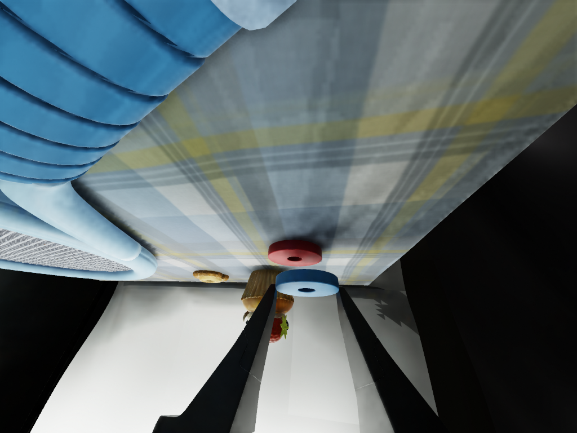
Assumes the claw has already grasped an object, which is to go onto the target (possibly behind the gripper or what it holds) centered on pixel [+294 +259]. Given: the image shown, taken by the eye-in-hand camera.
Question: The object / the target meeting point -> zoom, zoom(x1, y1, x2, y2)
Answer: zoom(220, 160, 380, 320)
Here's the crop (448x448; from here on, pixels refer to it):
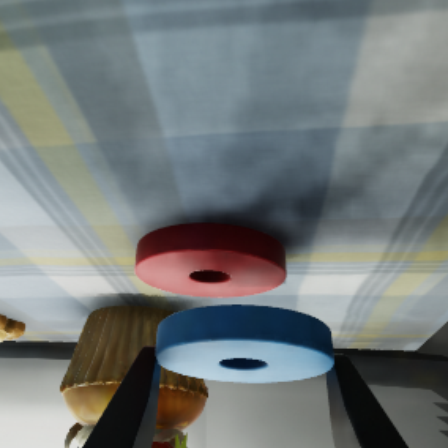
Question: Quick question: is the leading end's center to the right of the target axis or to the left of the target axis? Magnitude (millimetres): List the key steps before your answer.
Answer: Leading end at (242, 332), target at (209, 277)
Gap along the axis ≈ 16.7 mm
Pushed straight on, it lands at (242, 269)
Its miss has a component of 32.8 px to the right
Scale that way ≈ 3.56 px/mm
Offset = 32.8 / 3.56 = 9.2 mm
Final answer: Right, 9.2 mm
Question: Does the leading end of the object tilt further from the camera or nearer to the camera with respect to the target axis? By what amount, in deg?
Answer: Further, 4 degrees
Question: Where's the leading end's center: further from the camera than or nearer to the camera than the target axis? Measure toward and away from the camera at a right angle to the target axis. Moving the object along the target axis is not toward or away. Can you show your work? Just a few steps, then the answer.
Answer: Leading end at (242, 332), target at (209, 277)
Gap along the axis ≈ 16.7 mm
Pushed straight on, it lands at (242, 269)
Its miss has a component of 9.4 px nearer to the camera
Scale that way ≈ 1.11 px/mm
Offset = 9.4 / 1.11 = 8.5 mm
Final answer: Nearer
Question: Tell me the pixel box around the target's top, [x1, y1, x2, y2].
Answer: [133, 250, 287, 298]
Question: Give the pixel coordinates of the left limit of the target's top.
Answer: (134, 275)
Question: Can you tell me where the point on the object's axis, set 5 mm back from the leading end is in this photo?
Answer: (243, 352)
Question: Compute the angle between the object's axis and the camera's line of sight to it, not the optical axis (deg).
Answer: 74 degrees
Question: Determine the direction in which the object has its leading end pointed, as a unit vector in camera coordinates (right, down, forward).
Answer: [0.05, -0.82, 0.57]
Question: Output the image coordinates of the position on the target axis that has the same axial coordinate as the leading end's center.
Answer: (207, 337)
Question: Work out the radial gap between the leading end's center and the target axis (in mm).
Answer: 12.5 mm
